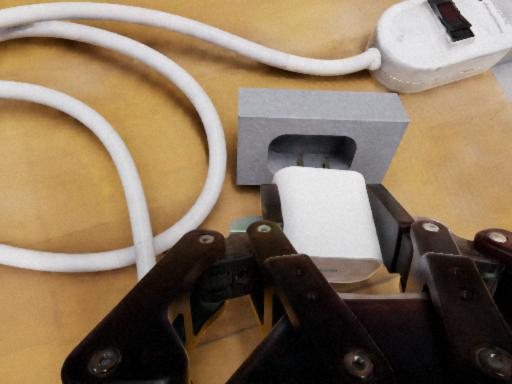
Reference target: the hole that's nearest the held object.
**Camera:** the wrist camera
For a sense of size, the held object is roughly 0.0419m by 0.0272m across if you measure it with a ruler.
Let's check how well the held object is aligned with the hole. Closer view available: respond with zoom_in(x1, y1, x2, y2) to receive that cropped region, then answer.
zoom_in(210, 80, 450, 320)
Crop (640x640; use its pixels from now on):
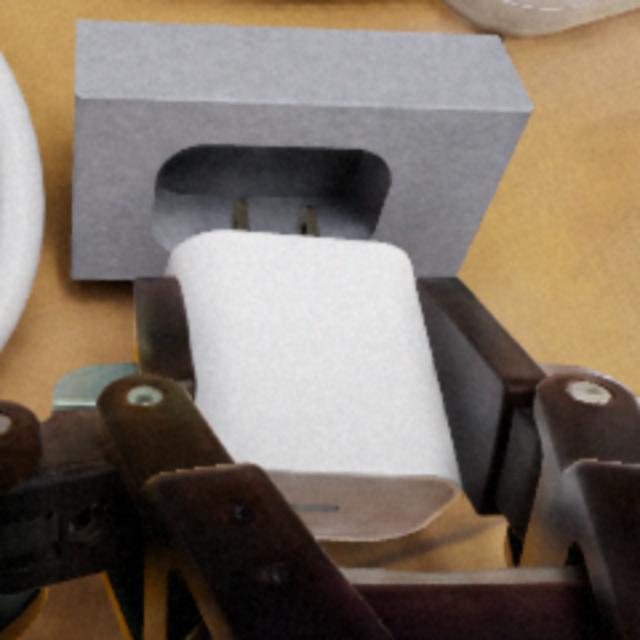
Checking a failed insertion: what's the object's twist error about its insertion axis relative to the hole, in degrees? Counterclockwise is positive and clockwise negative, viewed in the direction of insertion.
-6°
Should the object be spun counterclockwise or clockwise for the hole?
Counterclockwise
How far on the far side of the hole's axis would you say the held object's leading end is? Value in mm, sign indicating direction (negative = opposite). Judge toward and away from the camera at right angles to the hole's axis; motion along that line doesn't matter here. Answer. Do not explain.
1
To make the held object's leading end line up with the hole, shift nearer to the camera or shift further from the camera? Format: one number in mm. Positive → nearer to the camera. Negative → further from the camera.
1
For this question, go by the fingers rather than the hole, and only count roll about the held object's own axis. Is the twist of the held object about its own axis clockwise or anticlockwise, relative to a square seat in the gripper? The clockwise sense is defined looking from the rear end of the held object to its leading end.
clockwise
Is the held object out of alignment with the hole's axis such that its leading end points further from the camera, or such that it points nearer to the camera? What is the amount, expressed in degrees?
8 degrees nearer
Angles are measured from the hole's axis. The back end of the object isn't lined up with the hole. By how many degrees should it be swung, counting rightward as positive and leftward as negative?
+2°
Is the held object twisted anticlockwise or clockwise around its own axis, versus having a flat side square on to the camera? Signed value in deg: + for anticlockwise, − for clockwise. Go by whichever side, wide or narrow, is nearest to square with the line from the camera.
-21
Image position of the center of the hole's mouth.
x=268, y=205
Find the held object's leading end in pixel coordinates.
x=271, y=209
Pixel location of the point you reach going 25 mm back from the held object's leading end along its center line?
x=287, y=324
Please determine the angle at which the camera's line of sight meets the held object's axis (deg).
52
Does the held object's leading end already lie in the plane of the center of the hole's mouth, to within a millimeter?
yes
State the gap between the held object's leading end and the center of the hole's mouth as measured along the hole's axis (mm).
0
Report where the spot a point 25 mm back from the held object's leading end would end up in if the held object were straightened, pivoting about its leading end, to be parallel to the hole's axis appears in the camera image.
x=289, y=312
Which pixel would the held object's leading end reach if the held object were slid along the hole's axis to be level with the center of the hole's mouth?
x=270, y=207
